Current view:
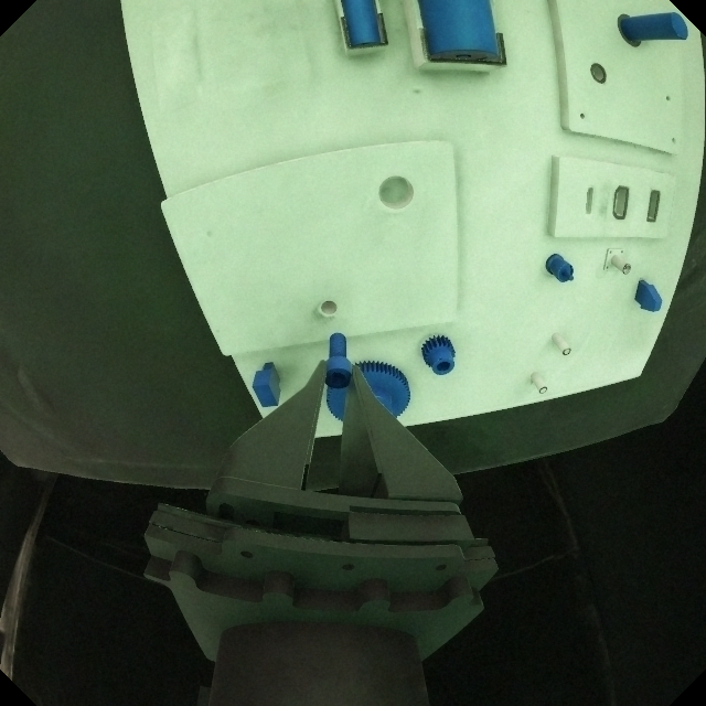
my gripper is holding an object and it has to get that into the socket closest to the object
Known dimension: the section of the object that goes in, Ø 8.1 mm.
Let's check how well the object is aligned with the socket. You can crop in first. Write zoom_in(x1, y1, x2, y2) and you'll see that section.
zoom_in(280, 270, 410, 400)
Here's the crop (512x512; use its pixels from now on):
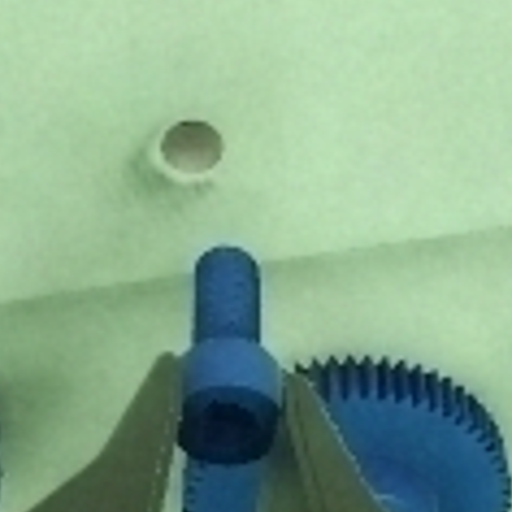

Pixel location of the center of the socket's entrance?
(192, 148)

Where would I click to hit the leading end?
(226, 271)

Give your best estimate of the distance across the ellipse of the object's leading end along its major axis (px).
65 px

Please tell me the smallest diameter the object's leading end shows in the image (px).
52 px

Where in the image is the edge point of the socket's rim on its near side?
(192, 121)

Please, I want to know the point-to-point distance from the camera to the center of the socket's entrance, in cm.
18.6 cm

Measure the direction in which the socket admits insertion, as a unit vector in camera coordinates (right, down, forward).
[-0.03, -0.63, 0.78]

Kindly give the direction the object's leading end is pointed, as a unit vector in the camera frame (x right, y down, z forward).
[-0.04, -0.63, 0.77]

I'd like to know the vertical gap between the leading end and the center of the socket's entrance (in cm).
3.0 cm

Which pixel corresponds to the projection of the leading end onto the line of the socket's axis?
(186, 272)

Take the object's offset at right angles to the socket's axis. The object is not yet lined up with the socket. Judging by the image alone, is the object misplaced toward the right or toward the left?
Toward the right
